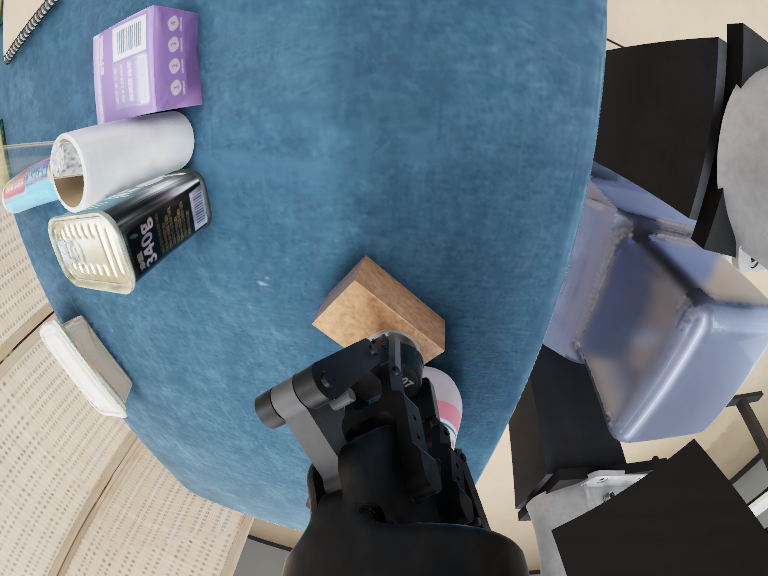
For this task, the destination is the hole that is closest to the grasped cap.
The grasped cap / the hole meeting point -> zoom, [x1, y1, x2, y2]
[330, 290, 450, 410]
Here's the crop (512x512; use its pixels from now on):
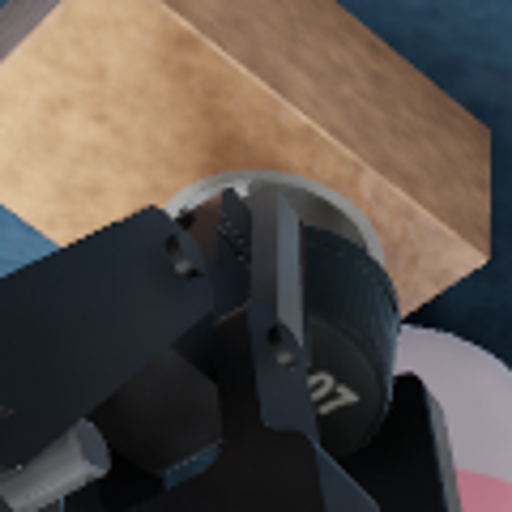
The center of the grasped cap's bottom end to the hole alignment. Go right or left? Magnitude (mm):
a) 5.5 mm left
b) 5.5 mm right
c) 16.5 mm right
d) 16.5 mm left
a
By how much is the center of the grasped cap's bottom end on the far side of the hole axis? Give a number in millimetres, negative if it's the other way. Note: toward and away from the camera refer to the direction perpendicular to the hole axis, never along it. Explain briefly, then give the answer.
Leading end at x=294, y=311, hole at x=267, y=259
Gap along the axis ≈ 20.2 mm
Pushed straight in, it lands at x=309, y=220
Its miss has a component of 46.2 px closer to the camera
Scale that way ≈ 4.59 px/mm
Offset = 46.2 / 4.59 = 10.1 mm
Final answer: -10.1
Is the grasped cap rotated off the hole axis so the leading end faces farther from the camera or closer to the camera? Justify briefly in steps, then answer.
Leading end at x=294, y=311
10 mm back along its center line: x=286, y=354
If it were straight, that would be at x=285, y=362
The difference has a component of 7.1 px closer to the camera
At about 4.76 px/mm, that's 7.1 / 4.76 = 1.5 mm
Its rear end leans asin(1.5 / 10) = 9° that way, so its leading end points farther from the camera
Final answer: Farther
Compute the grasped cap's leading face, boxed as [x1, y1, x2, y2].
[189, 222, 401, 393]
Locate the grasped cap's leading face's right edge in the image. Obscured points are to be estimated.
x=399, y=330
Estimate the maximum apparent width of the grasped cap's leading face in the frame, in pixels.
214
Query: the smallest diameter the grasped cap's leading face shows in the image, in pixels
168
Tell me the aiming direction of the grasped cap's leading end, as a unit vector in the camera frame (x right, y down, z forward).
[0.15, -0.41, 0.90]
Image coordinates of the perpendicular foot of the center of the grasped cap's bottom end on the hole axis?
x=249, y=350
